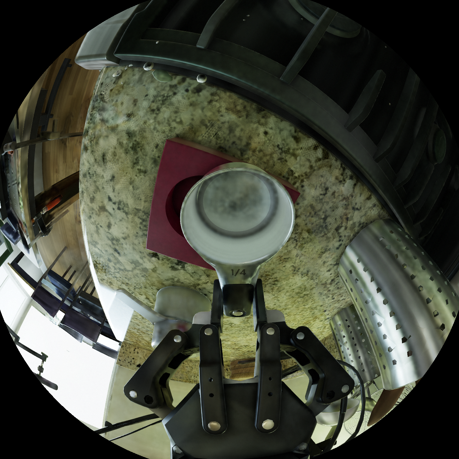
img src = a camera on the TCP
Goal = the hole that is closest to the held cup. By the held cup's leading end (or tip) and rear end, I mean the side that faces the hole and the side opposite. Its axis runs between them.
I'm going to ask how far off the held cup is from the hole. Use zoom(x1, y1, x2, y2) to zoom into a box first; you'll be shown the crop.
zoom(110, 90, 350, 330)
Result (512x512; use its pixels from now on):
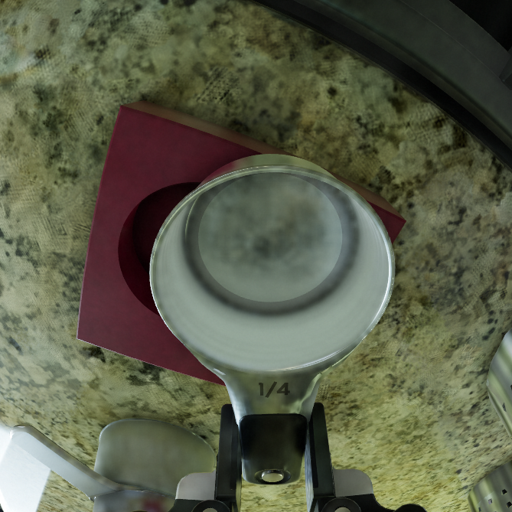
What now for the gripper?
Shift the held cup 22.6 mm left and 16.3 mm farther from the camera. Then push it straight in.
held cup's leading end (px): x=270, y=241
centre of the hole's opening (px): x=197, y=262
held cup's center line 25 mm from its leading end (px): x=273, y=288
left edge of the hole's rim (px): x=118, y=254
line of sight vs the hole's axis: 30 deg
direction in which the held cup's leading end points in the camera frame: [0.01, -0.58, 0.82]
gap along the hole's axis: 11.6 mm
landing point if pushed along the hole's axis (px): x=269, y=226
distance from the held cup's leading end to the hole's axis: 27.9 mm
